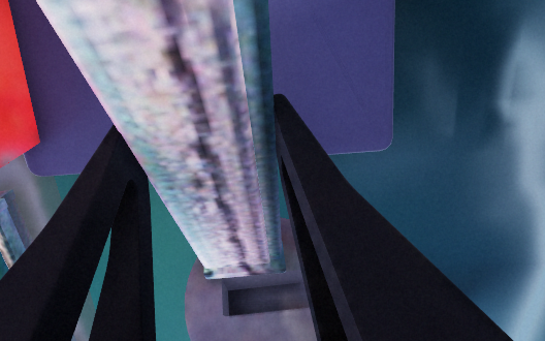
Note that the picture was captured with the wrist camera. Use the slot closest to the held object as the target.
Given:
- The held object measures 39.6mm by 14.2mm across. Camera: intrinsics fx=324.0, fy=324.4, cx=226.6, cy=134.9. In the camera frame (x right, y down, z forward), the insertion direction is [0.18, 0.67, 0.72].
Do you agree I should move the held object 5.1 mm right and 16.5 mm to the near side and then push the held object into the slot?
Not yet. Swing the held object's tail end 3° to the far side, pivoting on its leading end. Then make that move, and guide it straight in.

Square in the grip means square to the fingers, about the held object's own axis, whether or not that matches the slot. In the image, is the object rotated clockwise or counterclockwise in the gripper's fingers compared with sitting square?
clockwise

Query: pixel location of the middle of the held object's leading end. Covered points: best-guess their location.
(244, 261)

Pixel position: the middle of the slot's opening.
(265, 292)

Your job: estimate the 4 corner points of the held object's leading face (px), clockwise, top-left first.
(206, 251), (282, 244), (286, 273), (206, 280)

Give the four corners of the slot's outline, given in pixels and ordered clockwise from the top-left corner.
(221, 279), (307, 269), (315, 307), (222, 316)

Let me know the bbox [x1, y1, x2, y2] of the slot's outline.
[221, 269, 315, 316]

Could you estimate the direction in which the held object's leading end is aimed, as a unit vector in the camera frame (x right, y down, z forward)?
[0.15, 0.63, 0.76]

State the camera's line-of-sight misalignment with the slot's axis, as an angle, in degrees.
17

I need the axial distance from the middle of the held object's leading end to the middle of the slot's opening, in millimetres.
1.2

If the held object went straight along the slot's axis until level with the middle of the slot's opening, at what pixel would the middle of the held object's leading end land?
(245, 262)
